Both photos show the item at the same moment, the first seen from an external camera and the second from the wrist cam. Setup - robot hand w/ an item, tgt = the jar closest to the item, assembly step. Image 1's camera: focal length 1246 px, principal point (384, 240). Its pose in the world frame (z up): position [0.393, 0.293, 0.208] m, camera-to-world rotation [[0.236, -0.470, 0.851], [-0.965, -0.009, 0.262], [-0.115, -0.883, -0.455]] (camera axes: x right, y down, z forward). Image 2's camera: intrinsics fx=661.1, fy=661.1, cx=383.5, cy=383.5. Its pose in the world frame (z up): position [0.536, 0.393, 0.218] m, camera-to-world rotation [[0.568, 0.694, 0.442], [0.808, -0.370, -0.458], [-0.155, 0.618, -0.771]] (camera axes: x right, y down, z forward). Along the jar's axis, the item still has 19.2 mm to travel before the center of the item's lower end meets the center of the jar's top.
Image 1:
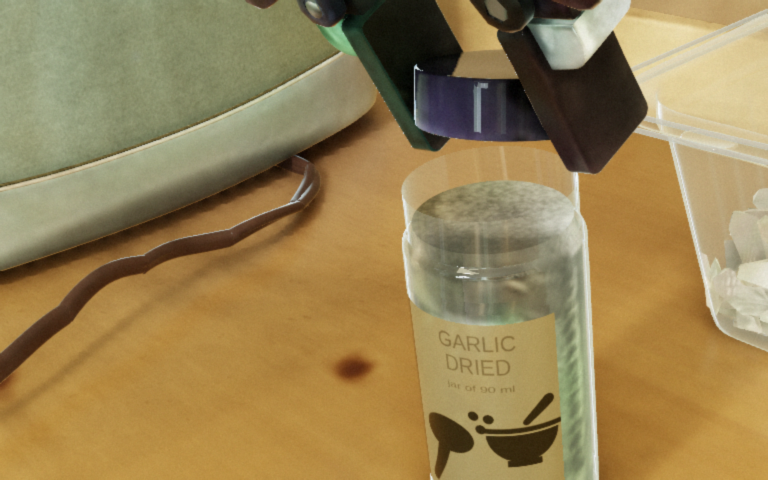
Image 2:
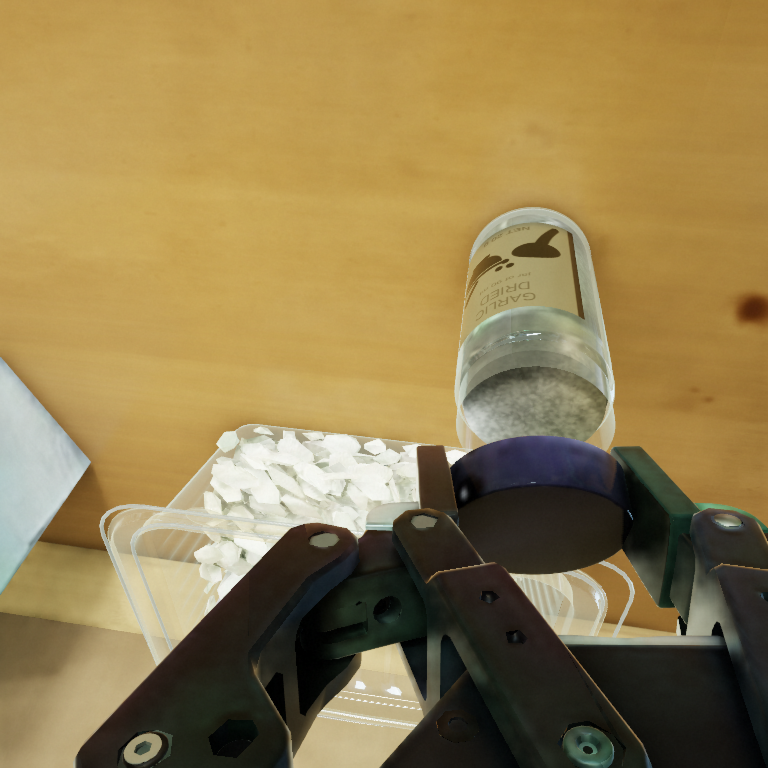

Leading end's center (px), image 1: (514, 120)
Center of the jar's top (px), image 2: (533, 407)
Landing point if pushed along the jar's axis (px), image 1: (520, 198)
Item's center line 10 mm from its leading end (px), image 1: (514, 76)
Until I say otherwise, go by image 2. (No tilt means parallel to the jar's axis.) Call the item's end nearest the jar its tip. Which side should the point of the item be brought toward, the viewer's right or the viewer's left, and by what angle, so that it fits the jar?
The viewer's right, 3°
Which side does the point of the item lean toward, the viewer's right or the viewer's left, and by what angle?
The viewer's left, 3°
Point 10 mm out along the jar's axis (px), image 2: (533, 433)
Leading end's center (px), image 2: (532, 487)
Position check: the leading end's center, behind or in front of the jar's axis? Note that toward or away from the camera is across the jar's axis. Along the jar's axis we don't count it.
Behind
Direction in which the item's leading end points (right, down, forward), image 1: [0.03, 0.96, 0.29]
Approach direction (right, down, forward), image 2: [0.15, -0.62, 0.77]
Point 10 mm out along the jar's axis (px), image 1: (488, 174)
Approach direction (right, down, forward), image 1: [0.12, 0.88, 0.46]
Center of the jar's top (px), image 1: (492, 215)
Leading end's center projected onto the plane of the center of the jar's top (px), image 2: (530, 435)
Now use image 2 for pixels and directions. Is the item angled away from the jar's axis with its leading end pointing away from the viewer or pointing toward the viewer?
Toward
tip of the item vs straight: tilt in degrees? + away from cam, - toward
-11°
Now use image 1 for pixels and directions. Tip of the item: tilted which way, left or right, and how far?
4° to the left
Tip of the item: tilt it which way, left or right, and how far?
4° to the right
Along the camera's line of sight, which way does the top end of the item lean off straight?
Away from the camera
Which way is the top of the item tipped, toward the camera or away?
away
